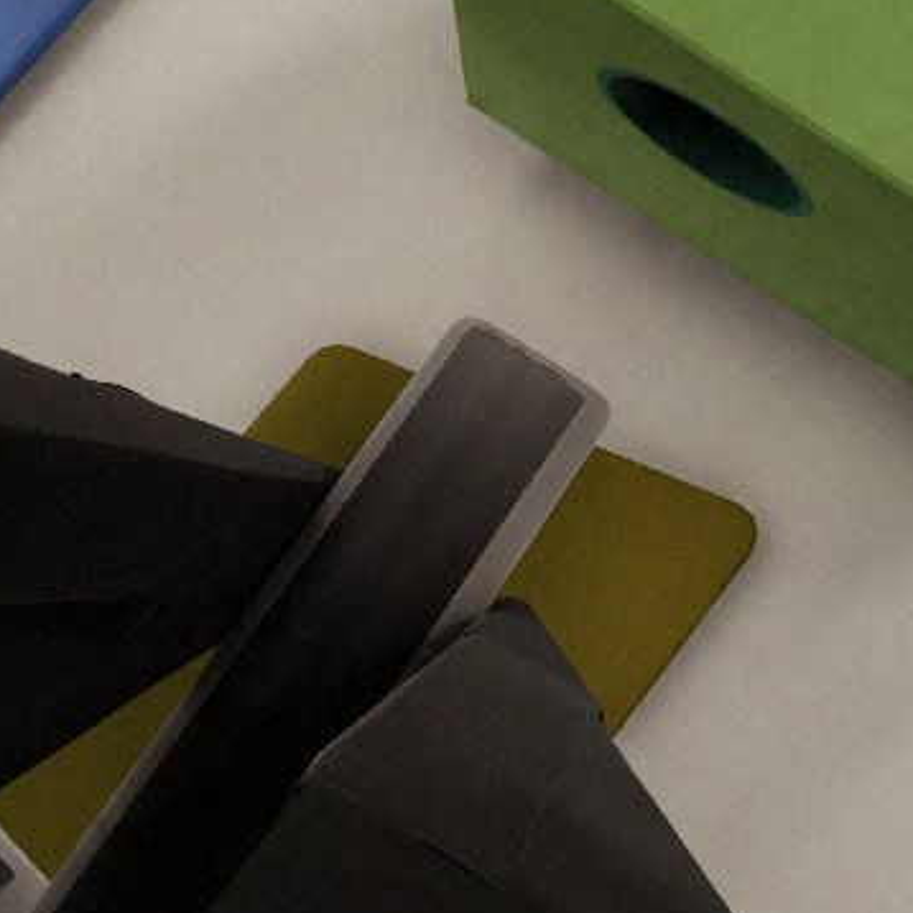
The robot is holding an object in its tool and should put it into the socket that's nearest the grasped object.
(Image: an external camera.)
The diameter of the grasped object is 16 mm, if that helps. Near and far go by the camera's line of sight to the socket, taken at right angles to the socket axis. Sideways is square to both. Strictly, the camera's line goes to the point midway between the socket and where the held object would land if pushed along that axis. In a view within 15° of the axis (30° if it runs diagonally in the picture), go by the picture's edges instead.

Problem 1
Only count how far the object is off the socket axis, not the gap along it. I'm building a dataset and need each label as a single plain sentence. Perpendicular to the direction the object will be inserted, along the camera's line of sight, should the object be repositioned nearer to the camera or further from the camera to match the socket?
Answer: It should be repositioned further from the camera.

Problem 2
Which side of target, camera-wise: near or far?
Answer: Near.

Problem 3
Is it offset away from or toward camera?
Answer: Toward

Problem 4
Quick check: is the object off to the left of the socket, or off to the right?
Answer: It's off to the left.

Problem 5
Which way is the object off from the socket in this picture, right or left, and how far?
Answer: Left, 1.4 mm

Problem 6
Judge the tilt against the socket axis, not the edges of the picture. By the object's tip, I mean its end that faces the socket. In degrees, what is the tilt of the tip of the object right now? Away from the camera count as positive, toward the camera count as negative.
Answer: -2°

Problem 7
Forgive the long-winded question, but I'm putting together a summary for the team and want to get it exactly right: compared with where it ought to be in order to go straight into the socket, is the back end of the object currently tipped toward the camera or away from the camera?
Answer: Away
